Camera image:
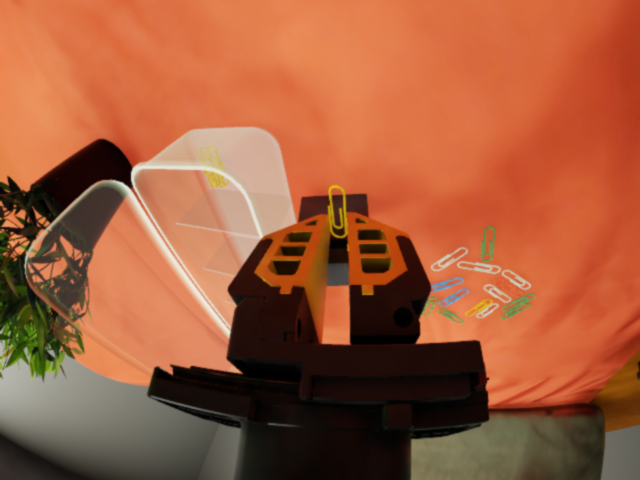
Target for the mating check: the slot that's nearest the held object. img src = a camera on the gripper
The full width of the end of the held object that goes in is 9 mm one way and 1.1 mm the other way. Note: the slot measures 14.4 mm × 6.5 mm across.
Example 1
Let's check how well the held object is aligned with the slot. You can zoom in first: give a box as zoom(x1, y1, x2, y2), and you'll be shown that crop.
zoom(310, 170, 410, 270)
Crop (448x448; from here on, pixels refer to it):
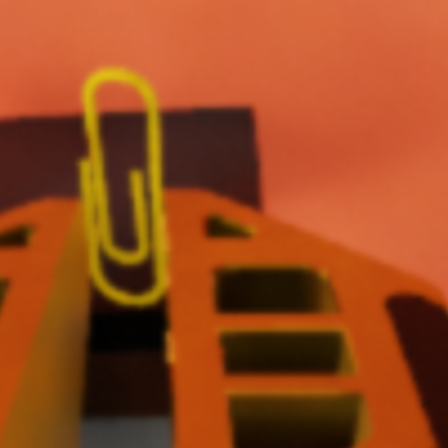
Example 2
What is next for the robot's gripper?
Twist the held object 15 degrees counterclockwise, as seen from its tail end. Then slide it straight in.
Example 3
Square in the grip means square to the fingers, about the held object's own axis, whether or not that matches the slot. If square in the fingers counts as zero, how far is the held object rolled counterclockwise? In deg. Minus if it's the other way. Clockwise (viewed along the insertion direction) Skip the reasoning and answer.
-13
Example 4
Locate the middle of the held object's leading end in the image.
(130, 303)
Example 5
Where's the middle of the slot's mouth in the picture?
(132, 331)
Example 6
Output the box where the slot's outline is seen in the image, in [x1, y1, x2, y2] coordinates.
[71, 308, 193, 353]
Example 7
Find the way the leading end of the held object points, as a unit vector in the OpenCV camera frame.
[0.11, 0.66, 0.75]
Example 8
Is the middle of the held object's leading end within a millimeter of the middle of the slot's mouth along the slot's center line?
No
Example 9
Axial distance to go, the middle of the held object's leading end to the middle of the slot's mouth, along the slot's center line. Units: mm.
4.0 mm
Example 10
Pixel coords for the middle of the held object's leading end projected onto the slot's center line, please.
(130, 308)
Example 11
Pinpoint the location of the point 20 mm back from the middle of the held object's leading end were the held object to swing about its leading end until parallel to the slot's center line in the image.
(117, 176)
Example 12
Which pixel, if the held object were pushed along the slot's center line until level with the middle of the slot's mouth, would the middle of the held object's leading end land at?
(132, 326)
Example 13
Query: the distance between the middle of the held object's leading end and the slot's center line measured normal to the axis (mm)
0.8
